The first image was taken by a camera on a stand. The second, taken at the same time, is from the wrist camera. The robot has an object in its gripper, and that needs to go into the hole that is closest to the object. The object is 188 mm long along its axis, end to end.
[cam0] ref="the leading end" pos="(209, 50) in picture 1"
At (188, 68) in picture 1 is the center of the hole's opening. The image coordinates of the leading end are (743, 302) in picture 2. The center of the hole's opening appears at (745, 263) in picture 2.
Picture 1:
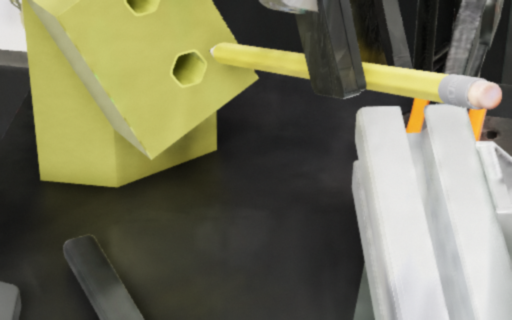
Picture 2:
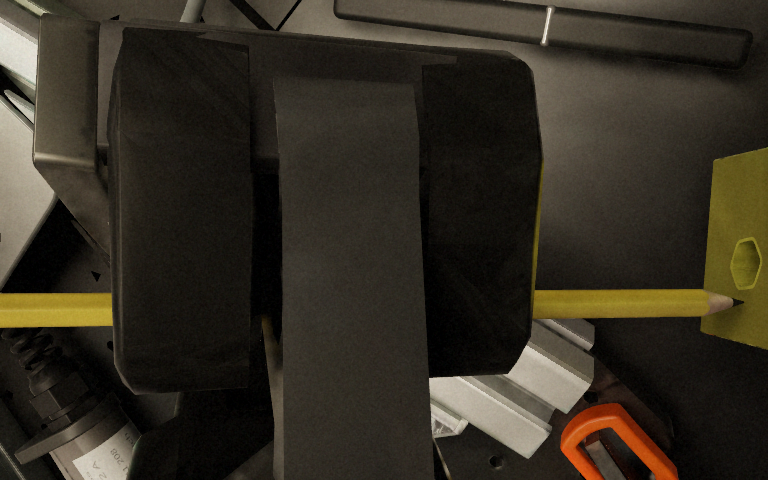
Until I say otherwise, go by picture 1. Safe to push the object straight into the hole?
No. Swing the object's tail end 11 degrees down in the image, pivoting on its leading end. Shift the object 7.9 mm left and 5.6 mm down in the image. Then guide it straight in.

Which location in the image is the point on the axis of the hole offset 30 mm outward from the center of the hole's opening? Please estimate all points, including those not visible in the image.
(223, 91)

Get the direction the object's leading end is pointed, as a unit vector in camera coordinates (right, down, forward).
[-0.38, -0.12, 0.92]

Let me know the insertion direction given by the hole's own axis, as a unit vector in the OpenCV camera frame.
[-0.42, -0.30, 0.86]

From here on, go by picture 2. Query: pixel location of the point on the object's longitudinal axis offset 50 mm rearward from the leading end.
(557, 304)

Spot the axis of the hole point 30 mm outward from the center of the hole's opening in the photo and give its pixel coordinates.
(627, 254)

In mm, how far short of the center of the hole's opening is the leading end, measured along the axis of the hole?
0.3 mm

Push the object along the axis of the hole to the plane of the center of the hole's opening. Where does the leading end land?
(744, 302)

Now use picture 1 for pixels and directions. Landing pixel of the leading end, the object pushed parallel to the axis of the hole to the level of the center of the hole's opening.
(209, 50)
